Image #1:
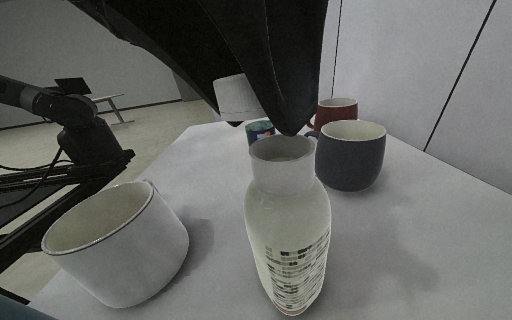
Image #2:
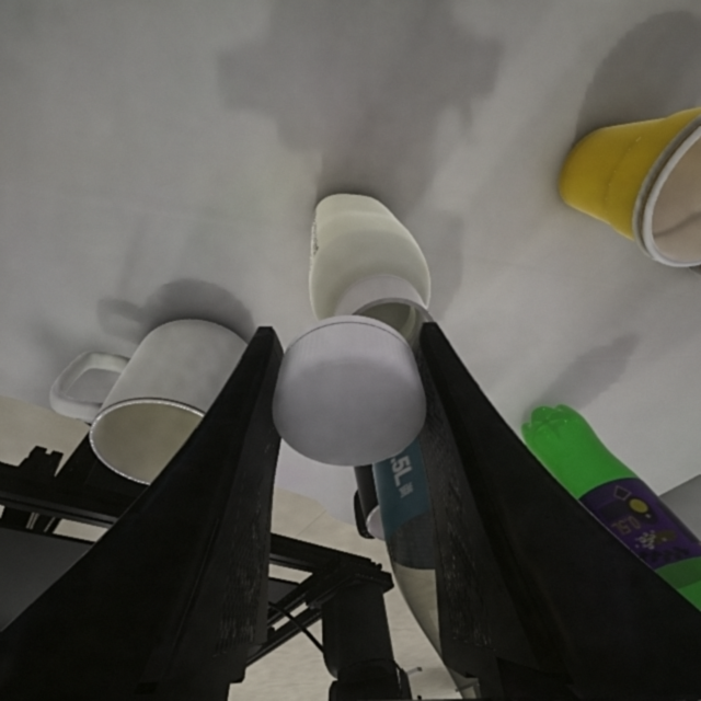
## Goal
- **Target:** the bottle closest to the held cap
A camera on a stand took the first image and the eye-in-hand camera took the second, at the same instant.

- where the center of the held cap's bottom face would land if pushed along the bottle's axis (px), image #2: (344, 344)
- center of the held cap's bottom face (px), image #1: (258, 110)
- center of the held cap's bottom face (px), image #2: (348, 375)

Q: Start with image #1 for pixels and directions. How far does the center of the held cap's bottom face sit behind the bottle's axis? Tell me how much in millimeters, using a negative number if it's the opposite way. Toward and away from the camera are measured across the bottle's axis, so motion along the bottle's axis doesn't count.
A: 11.2

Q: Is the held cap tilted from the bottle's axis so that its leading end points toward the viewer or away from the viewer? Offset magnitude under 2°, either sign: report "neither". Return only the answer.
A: toward

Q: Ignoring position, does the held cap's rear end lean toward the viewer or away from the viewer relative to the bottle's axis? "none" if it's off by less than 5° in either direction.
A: none

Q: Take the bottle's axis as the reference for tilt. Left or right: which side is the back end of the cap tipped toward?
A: Left

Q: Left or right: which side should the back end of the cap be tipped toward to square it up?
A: Right
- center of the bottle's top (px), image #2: (387, 343)
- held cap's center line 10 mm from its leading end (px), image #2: (349, 398)
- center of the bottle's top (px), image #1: (280, 146)
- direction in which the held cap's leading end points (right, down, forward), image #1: [0.18, 0.88, 0.45]
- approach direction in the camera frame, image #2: [-0.10, -0.55, 0.83]
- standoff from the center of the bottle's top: 16.5 mm
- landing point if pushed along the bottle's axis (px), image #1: (262, 139)

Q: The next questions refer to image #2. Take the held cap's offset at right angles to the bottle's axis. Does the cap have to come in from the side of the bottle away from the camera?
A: No

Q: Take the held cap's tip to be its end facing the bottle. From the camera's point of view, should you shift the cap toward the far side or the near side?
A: The far side
